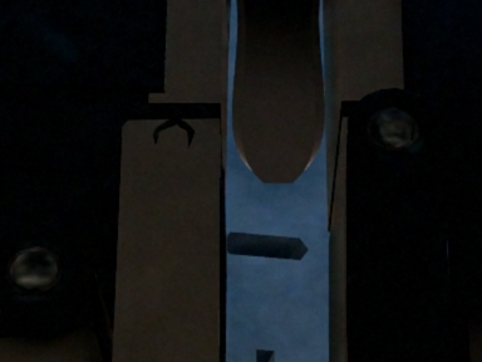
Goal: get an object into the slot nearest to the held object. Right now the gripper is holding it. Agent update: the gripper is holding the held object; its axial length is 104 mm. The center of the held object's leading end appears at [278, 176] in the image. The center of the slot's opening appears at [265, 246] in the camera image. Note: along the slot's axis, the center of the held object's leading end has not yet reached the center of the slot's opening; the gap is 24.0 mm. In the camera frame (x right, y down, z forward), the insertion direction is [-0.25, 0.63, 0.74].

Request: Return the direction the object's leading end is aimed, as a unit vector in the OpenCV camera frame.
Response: [-0.04, 0.60, 0.80]
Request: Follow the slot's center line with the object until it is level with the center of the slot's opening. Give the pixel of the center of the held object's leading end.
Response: [244, 257]
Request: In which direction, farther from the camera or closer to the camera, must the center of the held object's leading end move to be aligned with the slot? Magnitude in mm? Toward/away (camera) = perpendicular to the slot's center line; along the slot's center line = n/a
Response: farther, 3.3 mm
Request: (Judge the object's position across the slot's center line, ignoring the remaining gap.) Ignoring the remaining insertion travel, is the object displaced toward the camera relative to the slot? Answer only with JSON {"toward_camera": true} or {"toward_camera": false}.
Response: {"toward_camera": true}
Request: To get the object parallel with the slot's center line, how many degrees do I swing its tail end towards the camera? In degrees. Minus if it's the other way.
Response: -7
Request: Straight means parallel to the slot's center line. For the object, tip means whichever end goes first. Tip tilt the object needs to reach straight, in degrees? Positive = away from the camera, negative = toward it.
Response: -7°
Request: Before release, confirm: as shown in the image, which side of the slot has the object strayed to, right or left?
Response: Left
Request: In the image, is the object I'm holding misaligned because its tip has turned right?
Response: Yes
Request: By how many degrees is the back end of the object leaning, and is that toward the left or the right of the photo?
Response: 10°, toward the left.
